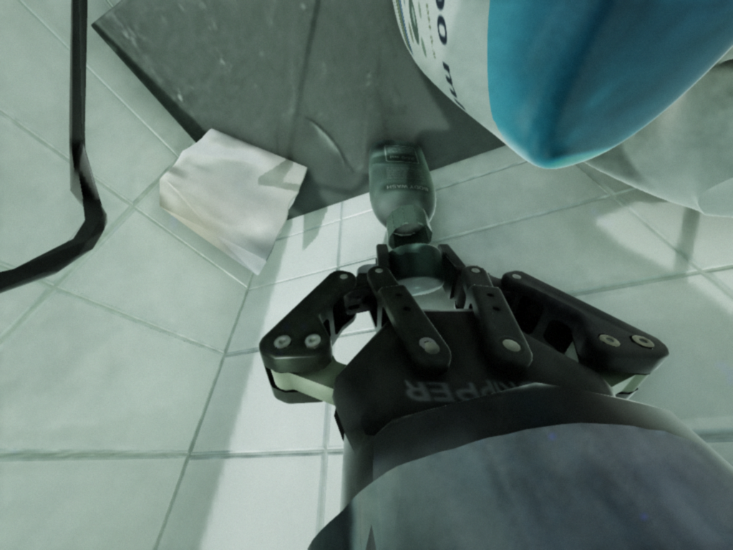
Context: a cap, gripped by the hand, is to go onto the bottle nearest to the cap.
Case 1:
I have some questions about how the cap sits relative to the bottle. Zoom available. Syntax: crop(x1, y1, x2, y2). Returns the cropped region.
crop(350, 180, 480, 310)
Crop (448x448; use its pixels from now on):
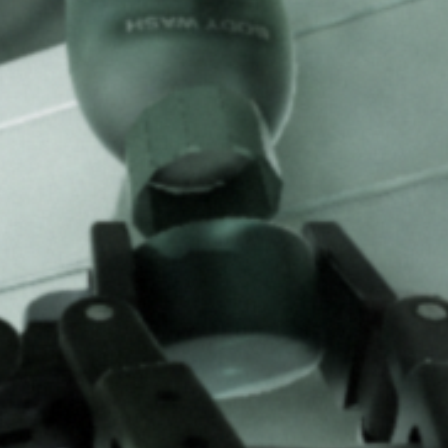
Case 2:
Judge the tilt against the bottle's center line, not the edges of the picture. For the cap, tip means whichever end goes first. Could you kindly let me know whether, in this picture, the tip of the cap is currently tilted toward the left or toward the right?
The tip is tilted toward the right.
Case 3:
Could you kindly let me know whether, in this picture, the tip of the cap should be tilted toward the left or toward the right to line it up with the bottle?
The tip should be tilted toward the left.
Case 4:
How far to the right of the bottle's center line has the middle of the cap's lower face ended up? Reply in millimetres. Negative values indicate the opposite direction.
-0.3
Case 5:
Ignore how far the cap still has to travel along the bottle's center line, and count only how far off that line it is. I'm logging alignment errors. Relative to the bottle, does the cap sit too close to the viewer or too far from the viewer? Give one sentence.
It sits too close to the viewer.
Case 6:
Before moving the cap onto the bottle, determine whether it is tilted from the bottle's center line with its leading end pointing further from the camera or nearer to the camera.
nearer
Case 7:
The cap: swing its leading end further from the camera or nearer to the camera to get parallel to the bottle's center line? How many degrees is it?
further, 12°
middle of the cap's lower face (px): [215, 261]
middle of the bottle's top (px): [205, 203]
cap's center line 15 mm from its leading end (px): [222, 328]
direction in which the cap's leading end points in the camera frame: [0.00, -0.90, 0.43]
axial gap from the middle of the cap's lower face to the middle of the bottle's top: 18.6 mm
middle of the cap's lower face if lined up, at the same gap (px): [217, 266]
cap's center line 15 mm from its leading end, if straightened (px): [226, 319]
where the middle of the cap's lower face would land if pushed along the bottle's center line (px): [202, 198]
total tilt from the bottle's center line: 13°
